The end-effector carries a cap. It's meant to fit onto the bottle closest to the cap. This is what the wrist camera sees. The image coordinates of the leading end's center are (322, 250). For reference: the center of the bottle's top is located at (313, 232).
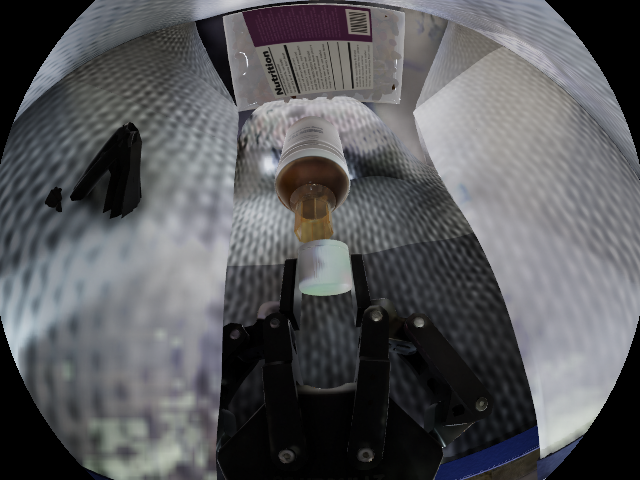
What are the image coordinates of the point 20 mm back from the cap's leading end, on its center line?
(324, 282)
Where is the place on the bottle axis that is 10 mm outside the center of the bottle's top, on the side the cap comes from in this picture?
(313, 243)
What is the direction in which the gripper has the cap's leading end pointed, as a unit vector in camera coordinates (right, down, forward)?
[-0.03, -0.90, 0.43]
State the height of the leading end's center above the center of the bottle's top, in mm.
17 mm
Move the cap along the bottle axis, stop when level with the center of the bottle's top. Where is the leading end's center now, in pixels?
(322, 230)
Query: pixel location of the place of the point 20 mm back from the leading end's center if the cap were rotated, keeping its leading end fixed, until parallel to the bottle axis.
(324, 278)
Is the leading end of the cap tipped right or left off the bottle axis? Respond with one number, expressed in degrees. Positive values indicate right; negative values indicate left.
-0.1
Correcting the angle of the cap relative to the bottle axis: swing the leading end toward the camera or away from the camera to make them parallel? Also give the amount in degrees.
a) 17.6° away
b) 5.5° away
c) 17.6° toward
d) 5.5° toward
a
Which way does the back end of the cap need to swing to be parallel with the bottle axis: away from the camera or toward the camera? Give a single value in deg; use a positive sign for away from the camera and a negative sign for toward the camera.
-17.6
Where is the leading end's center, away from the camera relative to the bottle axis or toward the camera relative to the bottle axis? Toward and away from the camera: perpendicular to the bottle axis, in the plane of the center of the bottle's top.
Toward
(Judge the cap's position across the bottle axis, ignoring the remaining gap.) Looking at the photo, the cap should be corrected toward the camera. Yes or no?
No
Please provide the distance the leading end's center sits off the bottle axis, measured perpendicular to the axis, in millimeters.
6 mm
